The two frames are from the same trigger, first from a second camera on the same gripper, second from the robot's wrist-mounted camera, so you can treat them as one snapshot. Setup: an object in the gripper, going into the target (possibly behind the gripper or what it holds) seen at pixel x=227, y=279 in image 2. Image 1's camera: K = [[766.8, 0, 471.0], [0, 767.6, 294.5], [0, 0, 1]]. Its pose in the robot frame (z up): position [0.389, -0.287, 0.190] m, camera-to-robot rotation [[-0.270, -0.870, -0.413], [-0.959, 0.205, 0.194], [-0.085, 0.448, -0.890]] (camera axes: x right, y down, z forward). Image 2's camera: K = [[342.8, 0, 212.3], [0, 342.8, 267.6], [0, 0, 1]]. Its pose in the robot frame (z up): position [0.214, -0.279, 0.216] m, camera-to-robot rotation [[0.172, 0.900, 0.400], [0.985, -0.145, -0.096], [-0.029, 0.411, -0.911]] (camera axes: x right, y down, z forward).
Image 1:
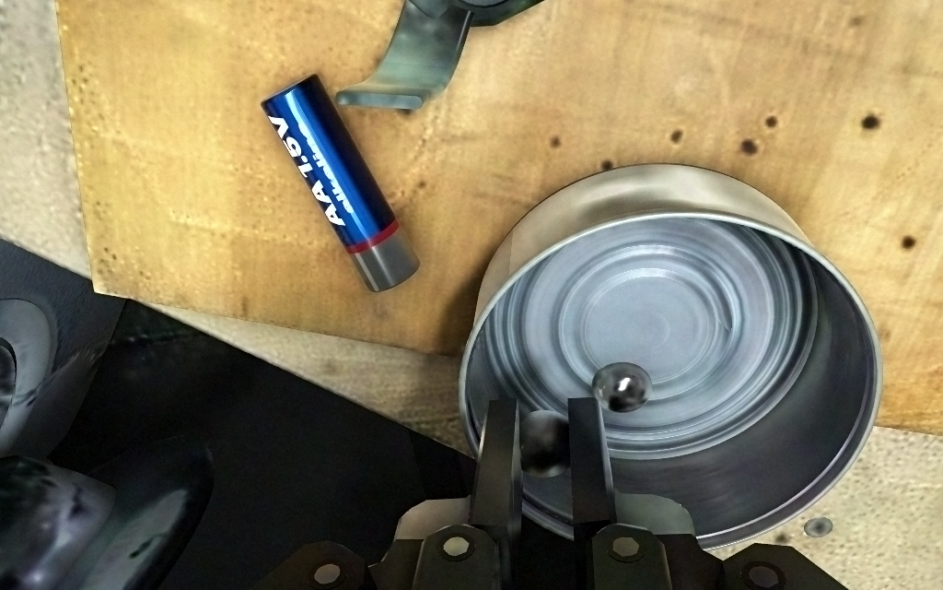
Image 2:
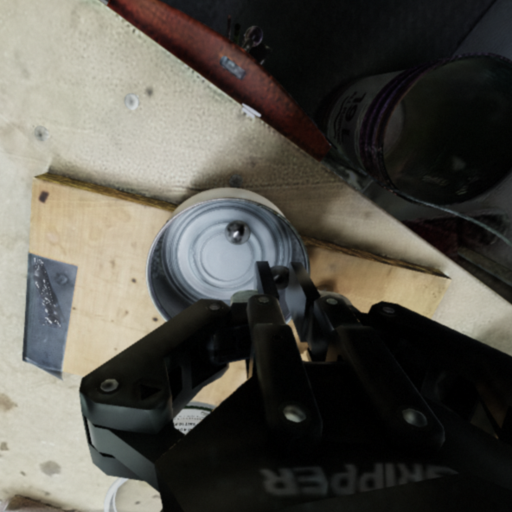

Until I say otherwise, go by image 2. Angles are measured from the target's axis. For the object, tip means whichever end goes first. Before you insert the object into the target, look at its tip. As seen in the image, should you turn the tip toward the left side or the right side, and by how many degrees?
The left side, 2 degrees

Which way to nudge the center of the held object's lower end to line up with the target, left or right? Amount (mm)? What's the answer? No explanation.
Left, 25 mm

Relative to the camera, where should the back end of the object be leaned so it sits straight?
Toward the camera
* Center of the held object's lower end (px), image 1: (544, 441)
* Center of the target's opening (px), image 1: (663, 404)
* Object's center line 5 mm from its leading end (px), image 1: (543, 452)
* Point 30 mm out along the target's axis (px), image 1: (687, 503)
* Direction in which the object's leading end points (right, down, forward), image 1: [0.10, -0.27, 0.96]
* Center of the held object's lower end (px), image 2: (277, 276)
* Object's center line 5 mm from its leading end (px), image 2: (278, 282)
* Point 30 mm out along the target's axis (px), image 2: (227, 308)
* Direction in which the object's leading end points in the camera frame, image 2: [0.03, -0.58, 0.81]
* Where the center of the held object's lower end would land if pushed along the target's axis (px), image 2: (275, 272)
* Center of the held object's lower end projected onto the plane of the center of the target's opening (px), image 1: (544, 425)
